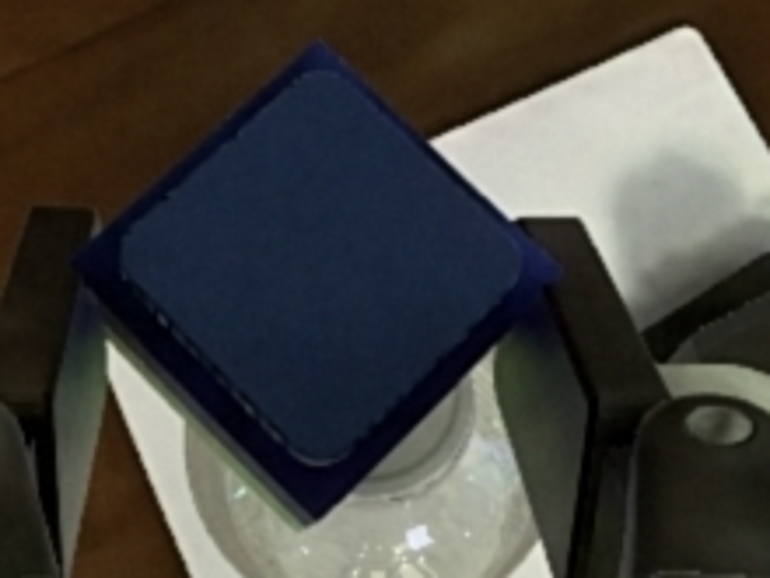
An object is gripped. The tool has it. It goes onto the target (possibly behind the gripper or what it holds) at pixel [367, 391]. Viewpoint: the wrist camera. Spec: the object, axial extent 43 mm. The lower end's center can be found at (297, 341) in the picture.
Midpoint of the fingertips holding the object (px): (305, 293)
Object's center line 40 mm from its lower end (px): (319, 266)
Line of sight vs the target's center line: 9.7°
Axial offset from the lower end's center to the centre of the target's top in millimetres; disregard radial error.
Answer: Unclear when looking along the axis: probably 16 to 36 mm. A side view would help.
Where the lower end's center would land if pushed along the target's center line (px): (310, 376)
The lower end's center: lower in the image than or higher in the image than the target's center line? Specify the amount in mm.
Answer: Higher, 2 mm
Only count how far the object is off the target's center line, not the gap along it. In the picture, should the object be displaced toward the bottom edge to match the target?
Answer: Yes
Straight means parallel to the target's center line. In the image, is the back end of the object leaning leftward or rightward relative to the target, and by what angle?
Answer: Rightward, 6.8°
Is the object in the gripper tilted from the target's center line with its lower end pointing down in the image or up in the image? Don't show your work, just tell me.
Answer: Up
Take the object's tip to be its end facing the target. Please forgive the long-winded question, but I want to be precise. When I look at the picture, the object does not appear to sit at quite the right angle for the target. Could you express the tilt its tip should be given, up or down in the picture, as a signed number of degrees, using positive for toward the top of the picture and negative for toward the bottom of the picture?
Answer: -2.1°
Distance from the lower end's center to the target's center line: 8 mm
